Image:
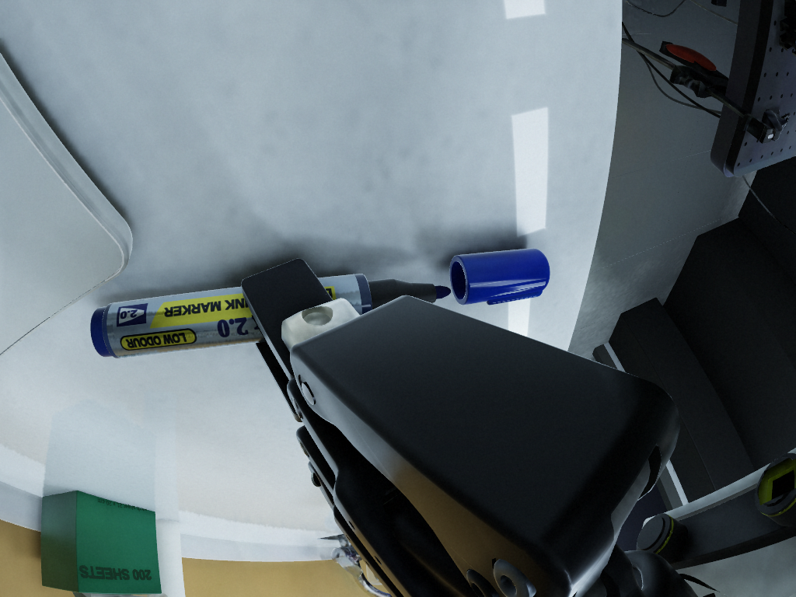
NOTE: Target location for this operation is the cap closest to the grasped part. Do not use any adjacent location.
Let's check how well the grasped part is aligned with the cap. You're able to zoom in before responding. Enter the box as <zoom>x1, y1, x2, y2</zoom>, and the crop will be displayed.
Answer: <zoom>400, 220, 510, 330</zoom>
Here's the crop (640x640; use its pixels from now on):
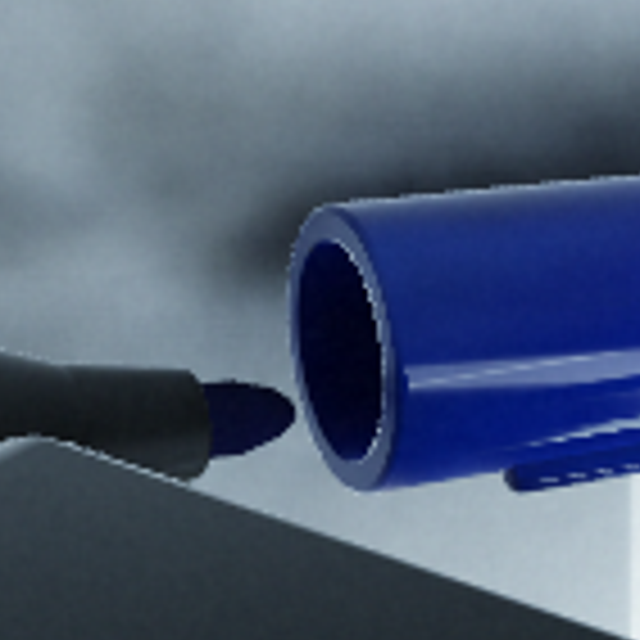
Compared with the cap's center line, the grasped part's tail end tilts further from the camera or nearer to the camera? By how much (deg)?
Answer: Nearer, 5°
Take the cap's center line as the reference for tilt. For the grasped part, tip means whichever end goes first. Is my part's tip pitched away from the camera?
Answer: Yes.
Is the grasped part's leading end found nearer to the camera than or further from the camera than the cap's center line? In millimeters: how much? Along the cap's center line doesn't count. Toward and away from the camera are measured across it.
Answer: Further, 1.9 mm
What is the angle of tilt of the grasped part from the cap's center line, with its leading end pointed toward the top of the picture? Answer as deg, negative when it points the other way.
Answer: -1
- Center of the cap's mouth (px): (338, 350)
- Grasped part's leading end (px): (294, 410)
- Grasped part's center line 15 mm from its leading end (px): (62, 438)
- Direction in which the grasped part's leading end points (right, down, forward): [0.95, -0.11, 0.29]
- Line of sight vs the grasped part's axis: 65°
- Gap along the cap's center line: 2.7 mm
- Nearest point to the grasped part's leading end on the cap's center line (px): (298, 356)
